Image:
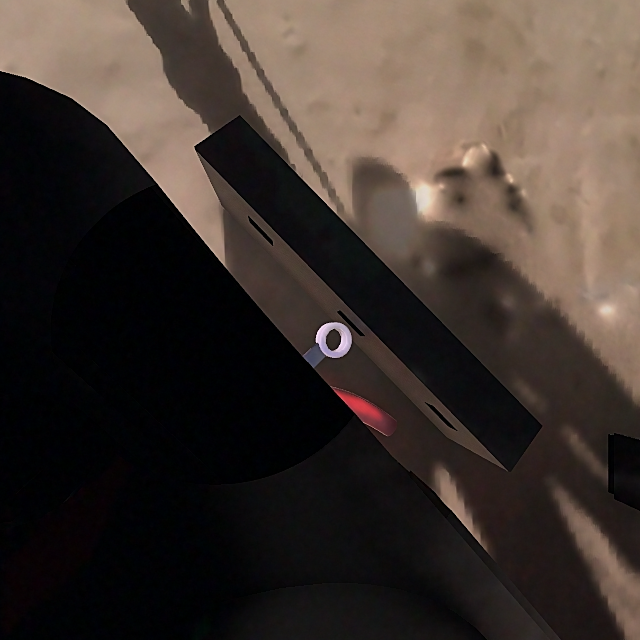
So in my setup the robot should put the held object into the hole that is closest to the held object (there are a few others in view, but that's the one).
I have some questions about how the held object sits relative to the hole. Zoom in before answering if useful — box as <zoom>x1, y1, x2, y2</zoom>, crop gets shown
<zoom>300, 270, 400, 370</zoom>
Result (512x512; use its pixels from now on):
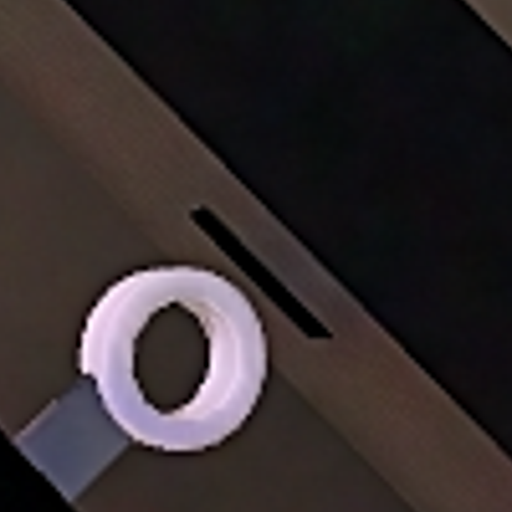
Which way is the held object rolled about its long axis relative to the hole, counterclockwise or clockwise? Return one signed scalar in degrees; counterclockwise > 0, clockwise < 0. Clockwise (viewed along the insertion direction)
-12.1
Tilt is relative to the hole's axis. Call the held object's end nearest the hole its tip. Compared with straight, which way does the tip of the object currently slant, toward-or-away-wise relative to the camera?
Away from the camera
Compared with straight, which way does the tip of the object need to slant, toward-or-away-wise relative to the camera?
Toward the camera
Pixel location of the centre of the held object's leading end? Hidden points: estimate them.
(233, 297)
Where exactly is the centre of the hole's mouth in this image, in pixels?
(259, 274)
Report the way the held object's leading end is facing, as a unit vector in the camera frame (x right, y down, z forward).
[0.71, -0.66, 0.25]
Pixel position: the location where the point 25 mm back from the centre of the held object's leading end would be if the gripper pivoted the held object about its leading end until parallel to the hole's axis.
(59, 473)
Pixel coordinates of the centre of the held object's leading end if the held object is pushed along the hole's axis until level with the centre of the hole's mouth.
(257, 273)
